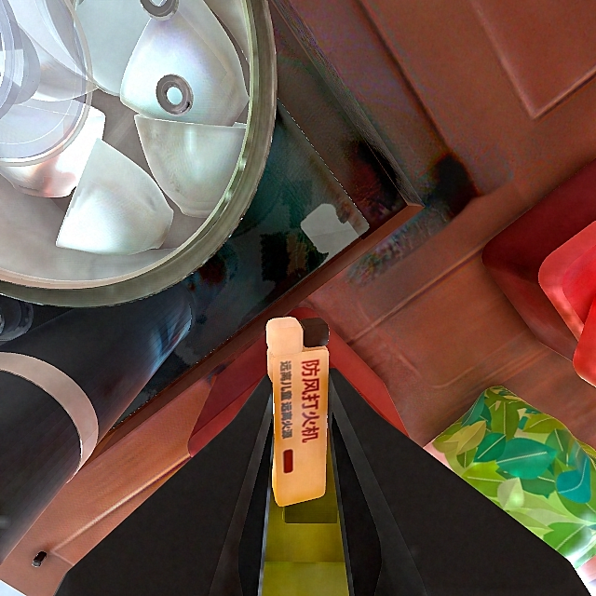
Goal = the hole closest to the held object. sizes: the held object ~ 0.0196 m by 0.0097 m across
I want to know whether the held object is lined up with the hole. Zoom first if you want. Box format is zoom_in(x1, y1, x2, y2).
zoom_in(130, 300, 410, 580)
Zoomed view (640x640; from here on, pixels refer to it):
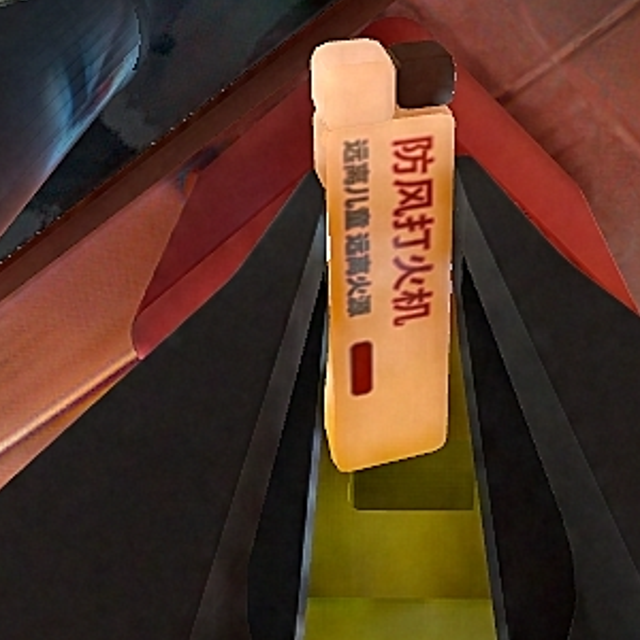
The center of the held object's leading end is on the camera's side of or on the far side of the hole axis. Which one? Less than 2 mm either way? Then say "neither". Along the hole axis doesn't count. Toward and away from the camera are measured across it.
far side
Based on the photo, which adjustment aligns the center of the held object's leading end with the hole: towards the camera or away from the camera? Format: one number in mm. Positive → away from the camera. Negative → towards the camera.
-5
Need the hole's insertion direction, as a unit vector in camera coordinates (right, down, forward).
[-0.01, 0.95, 0.30]
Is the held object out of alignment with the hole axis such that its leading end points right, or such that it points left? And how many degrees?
1° right
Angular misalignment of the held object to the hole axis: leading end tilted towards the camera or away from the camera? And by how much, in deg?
0°
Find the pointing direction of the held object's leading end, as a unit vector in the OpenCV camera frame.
[0.01, 0.95, 0.30]
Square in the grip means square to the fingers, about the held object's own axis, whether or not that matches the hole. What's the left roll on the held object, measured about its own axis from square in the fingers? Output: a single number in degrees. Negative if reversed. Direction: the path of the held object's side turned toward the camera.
-14
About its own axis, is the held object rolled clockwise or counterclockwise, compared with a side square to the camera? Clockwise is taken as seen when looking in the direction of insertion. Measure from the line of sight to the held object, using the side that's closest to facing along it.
counterclockwise
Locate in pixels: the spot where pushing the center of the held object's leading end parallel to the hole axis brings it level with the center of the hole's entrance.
(385, 445)
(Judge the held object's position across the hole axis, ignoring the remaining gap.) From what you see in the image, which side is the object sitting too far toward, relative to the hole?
The left
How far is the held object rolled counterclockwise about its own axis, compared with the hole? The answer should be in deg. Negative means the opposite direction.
15
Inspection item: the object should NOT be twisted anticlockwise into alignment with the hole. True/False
True
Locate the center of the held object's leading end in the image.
(385, 440)
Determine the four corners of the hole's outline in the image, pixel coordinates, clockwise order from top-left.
(350, 439), (480, 440), (490, 511), (347, 510)
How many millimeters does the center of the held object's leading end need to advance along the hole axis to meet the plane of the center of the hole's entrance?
1 mm
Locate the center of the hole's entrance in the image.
(417, 473)
